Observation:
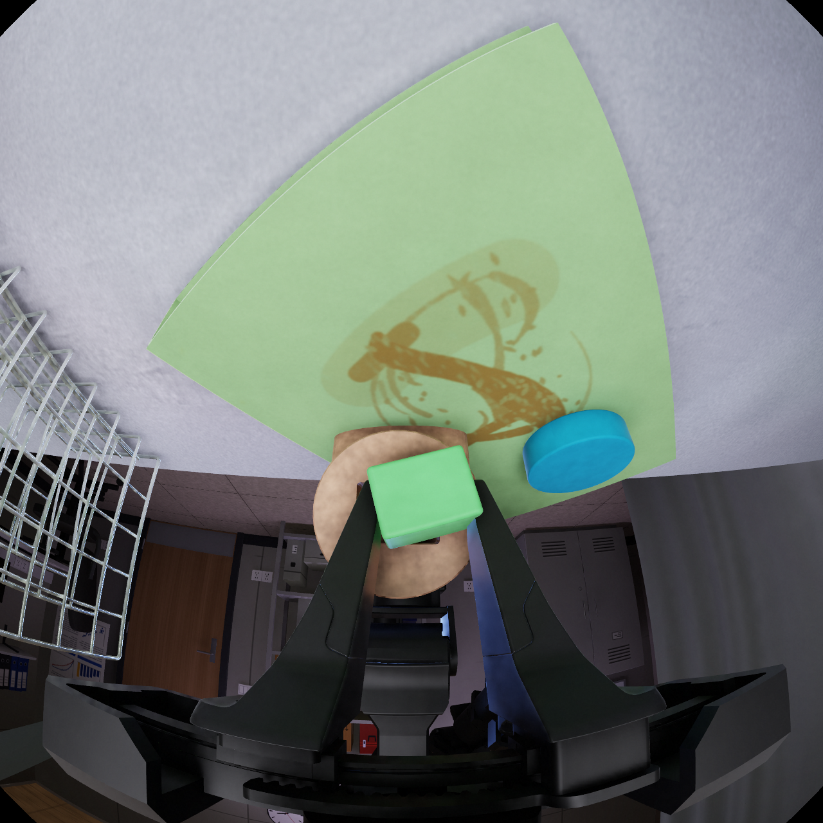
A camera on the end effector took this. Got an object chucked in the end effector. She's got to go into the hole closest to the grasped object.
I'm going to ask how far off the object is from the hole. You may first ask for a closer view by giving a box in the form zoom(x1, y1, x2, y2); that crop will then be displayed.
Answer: zoom(260, 390, 510, 640)
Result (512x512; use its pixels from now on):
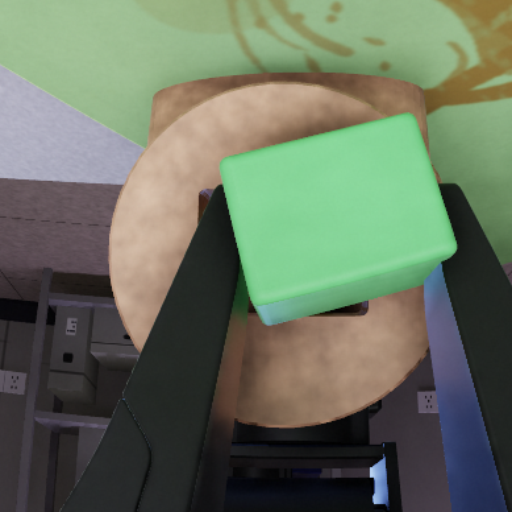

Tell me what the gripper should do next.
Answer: Tilt the object's back end 8° down in the image, pivoting on its leading end. Twist it 15° clockwise, as seen from its back end. Shift the object 7.8 mm left and 0.9 mm down in the image. Then guide it straight in.

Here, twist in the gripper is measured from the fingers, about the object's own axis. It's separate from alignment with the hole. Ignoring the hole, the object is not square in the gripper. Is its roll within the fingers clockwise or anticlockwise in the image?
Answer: Anticlockwise

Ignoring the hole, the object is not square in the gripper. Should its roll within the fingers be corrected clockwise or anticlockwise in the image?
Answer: Clockwise
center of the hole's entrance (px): (282, 252)
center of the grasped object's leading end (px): (330, 246)
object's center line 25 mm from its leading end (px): (336, 207)
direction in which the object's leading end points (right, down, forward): [-0.01, 0.44, 0.90]
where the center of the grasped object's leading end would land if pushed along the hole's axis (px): (330, 247)
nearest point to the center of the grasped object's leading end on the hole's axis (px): (281, 252)
